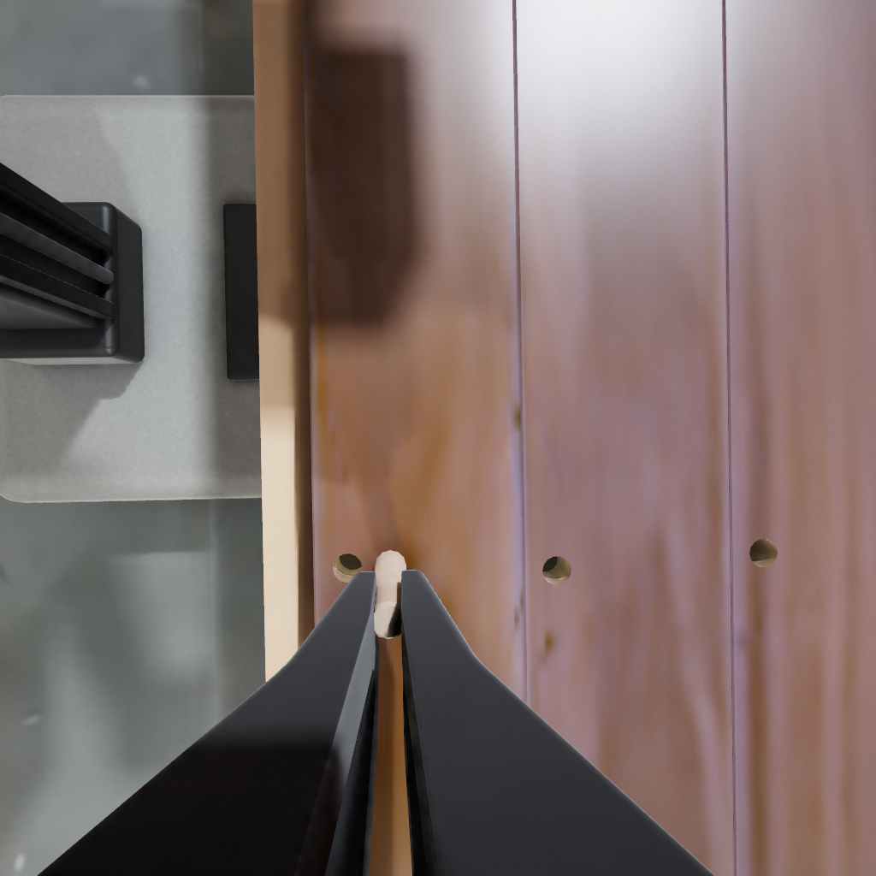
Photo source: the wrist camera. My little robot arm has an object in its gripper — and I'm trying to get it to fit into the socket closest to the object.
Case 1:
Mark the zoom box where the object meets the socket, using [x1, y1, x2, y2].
[280, 490, 460, 670]
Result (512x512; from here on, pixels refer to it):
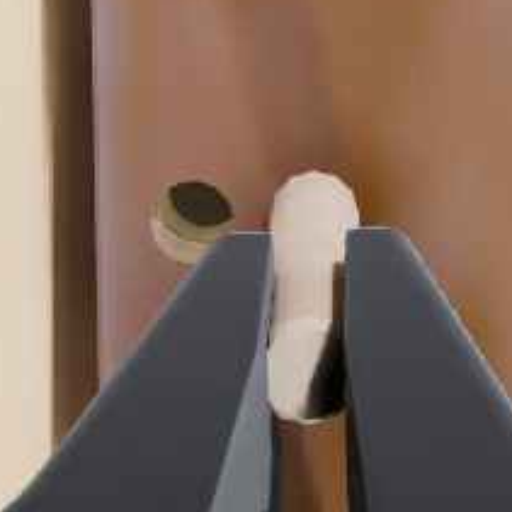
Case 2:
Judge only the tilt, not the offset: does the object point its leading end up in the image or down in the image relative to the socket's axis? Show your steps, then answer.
Leading end at (314, 211)
30 mm back along its center line: (307, 374)
If it were straight, that would be at (300, 323)
The difference has a component of 51.3 px down in the image
At about 20.03 px/mm, that's 51.3 / 20.03 = 2.6 mm
Its rear end leans asin(2.6 / 30) = 5° that way, so its leading end points up in the image
Final answer: Up
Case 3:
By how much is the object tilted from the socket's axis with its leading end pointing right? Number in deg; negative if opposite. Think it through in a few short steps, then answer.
Leading end at (314, 211)
30 mm back along its center line: (307, 374)
If it were straight, that would be at (300, 323)
The difference has a component of 7.2 px right
At about 20.03 px/mm, that's 7.2 / 20.03 = 0.4 mm
Its rear end leans asin(0.4 / 30) = 1° that way, so its leading end points left
Final answer: -1
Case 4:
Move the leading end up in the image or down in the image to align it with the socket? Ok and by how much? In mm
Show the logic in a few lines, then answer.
Leading end at (314, 211), socket at (192, 222)
Gap along the axis ≈ 2.7 mm
Pushed straight in, it lands at (315, 203)
Its miss has a component of 17.7 px up in the image
Scale that way ≈ 15.2 px/mm
Offset = 17.7 / 15.2 = 1.2 mm
Final answer: Down, 1.2 mm
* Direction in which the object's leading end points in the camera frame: [-0.05, -0.10, 0.99]
